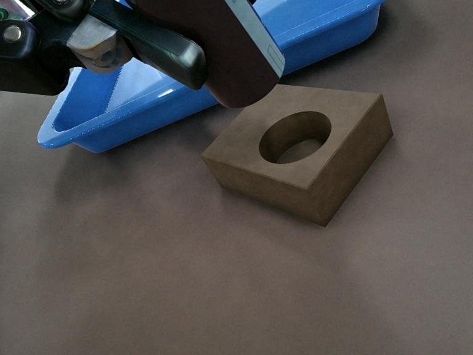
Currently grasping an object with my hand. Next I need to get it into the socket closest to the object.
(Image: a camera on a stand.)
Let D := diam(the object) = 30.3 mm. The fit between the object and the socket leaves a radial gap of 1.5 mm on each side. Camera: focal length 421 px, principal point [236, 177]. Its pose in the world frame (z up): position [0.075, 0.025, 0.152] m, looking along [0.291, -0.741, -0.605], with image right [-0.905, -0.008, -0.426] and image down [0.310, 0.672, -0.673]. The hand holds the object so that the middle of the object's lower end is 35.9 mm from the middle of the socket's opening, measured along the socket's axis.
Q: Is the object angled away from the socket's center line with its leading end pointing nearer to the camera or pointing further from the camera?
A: further

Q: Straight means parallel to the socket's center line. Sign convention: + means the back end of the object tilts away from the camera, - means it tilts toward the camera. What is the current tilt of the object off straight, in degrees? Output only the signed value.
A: -11.5

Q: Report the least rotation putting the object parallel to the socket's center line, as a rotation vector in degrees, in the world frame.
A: [13, -7, 0]

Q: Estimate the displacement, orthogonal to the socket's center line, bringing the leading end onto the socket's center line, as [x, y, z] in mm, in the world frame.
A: [-5.0, -3.3, 0.0]

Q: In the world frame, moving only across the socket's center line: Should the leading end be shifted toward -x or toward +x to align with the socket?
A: -x

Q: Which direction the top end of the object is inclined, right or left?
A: It is inclined to the left.

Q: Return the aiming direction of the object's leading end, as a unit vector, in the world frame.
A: [-0.12, -0.22, -0.97]

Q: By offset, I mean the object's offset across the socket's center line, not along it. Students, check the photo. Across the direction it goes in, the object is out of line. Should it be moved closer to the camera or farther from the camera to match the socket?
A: Farther

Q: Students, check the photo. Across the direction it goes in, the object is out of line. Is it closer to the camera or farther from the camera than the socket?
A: Closer

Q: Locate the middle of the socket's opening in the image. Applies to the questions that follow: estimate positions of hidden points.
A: [293, 136]

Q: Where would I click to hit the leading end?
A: [250, 77]

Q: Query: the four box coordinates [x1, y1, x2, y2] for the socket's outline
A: [258, 111, 331, 163]

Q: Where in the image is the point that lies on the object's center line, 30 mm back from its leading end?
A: [205, 19]

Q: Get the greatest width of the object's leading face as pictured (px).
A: 81 px

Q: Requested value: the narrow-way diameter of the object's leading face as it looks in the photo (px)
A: 49 px

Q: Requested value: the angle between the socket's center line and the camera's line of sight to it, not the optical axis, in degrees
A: 53.9 deg

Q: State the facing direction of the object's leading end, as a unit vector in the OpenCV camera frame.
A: [0.52, 0.46, 0.72]

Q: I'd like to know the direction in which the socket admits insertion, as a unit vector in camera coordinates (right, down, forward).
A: [0.43, 0.67, 0.61]

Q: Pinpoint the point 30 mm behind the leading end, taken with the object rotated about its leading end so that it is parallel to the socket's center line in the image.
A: [214, 4]

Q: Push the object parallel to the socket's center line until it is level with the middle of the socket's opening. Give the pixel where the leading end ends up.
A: [283, 144]

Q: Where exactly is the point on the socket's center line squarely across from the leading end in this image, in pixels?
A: [261, 67]
